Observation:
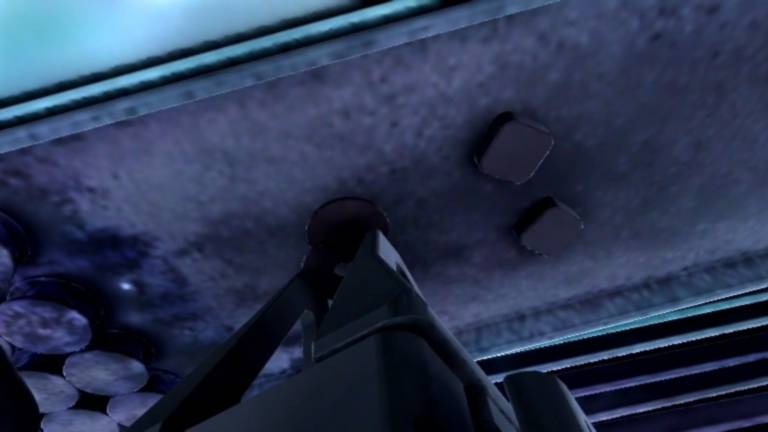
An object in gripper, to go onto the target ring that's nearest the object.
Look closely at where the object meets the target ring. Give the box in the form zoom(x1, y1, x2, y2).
zoom(250, 130, 430, 310)
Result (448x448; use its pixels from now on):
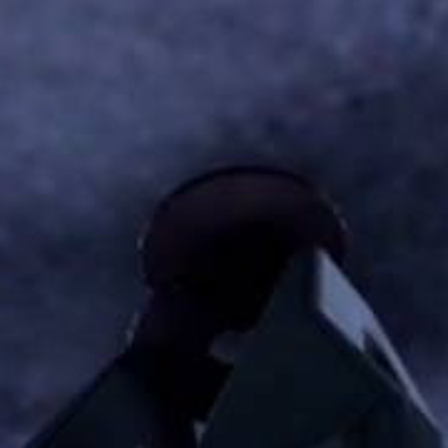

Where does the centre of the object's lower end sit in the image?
[238, 341]

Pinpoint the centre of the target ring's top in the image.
[244, 258]

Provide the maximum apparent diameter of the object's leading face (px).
218 px

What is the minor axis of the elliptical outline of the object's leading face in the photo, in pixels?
156 px

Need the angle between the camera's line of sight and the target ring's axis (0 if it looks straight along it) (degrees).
40°

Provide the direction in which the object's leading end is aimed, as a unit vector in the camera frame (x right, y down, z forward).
[-0.13, -0.61, 0.78]

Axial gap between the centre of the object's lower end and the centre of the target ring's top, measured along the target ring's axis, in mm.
11.2 mm

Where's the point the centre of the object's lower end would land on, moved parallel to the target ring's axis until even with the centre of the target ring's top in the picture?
[232, 286]

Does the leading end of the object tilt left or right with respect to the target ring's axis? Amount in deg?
0°

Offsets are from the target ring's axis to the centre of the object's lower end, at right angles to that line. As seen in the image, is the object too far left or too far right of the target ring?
Too far left

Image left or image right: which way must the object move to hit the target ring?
Image right

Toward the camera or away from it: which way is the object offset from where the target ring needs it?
Away
